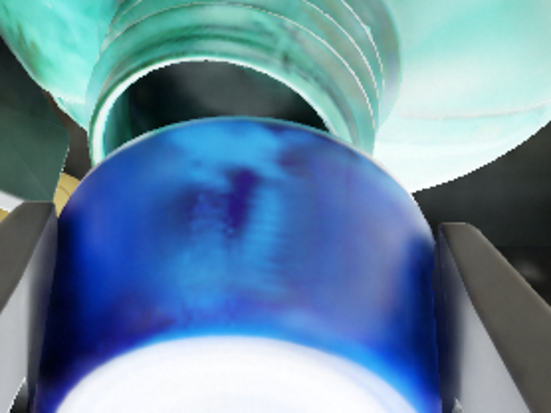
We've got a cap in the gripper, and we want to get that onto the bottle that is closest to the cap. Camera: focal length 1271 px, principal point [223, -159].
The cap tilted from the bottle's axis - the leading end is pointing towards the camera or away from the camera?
towards

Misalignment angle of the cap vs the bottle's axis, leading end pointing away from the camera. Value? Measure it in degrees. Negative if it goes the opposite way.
-2

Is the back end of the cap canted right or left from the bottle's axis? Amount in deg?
right, 8 degrees

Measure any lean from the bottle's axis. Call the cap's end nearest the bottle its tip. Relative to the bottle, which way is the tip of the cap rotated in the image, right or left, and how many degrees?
Left, 8 degrees

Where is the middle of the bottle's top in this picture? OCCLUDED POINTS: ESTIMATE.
[218, 163]

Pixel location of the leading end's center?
[243, 257]

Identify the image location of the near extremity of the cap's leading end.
[281, 115]

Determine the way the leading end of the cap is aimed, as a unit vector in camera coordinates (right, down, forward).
[0.04, -0.50, 0.87]

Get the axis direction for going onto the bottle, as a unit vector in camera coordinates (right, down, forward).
[0.17, -0.43, 0.89]

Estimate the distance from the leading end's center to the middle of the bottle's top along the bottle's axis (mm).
12.0 mm

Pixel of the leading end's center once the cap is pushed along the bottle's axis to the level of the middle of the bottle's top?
[262, 170]

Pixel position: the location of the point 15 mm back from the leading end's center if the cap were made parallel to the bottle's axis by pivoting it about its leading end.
[214, 391]

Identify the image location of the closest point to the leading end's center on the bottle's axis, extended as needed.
[195, 249]
